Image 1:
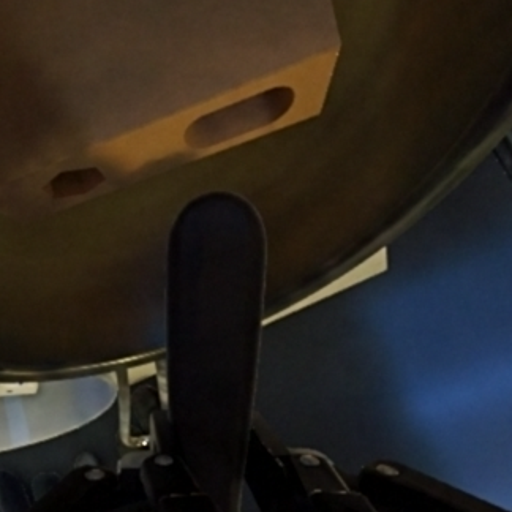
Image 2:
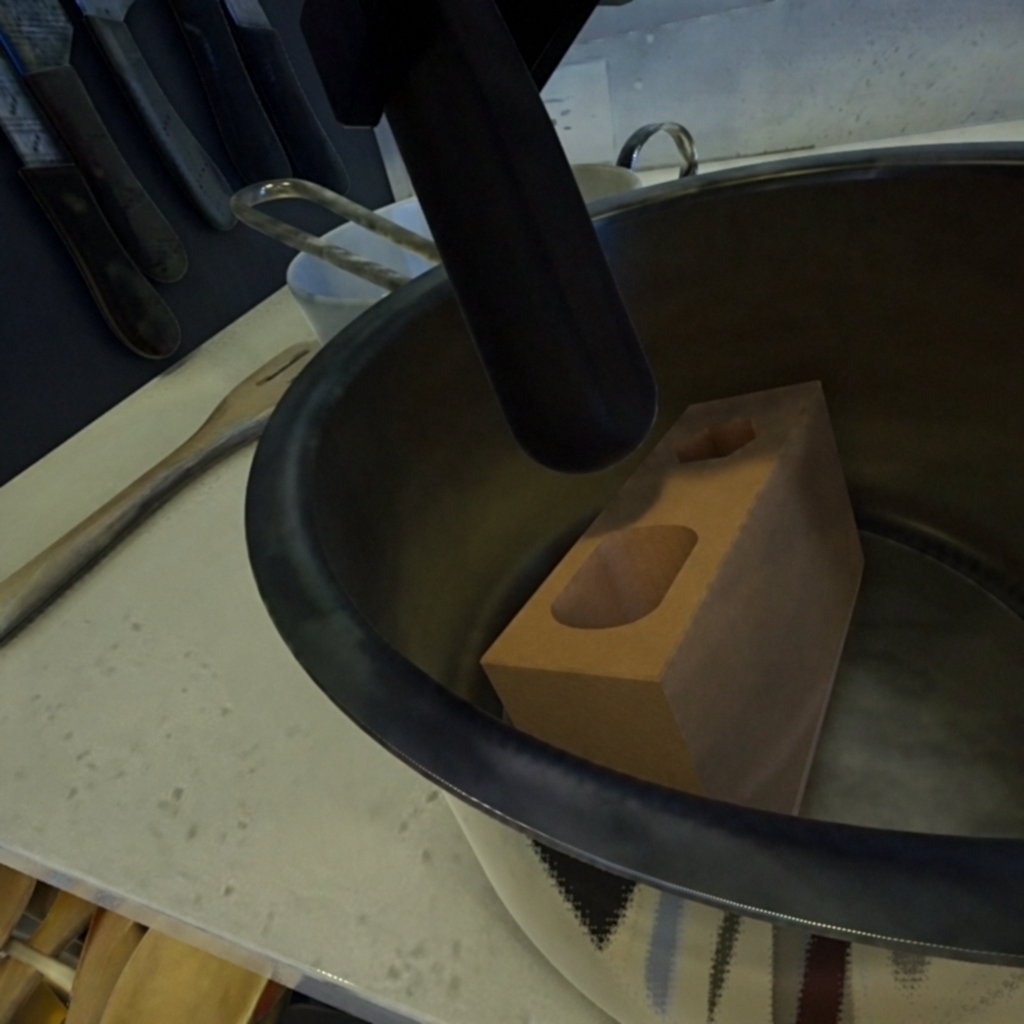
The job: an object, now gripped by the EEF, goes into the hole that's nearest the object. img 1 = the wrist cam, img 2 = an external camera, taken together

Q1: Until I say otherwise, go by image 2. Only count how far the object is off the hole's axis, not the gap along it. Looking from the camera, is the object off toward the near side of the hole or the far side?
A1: Far side
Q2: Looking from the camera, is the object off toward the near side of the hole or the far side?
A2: Far side
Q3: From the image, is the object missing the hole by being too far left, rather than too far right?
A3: No
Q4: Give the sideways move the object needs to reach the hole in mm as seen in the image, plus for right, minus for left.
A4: -4.4 mm
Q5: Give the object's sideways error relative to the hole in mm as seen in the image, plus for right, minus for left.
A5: +4.4 mm
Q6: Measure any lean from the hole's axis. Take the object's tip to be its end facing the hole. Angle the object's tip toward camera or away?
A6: away
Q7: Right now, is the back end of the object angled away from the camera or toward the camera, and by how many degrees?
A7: Away from the camera, 21 degrees
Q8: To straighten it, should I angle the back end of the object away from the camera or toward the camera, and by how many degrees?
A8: Toward the camera, 21 degrees
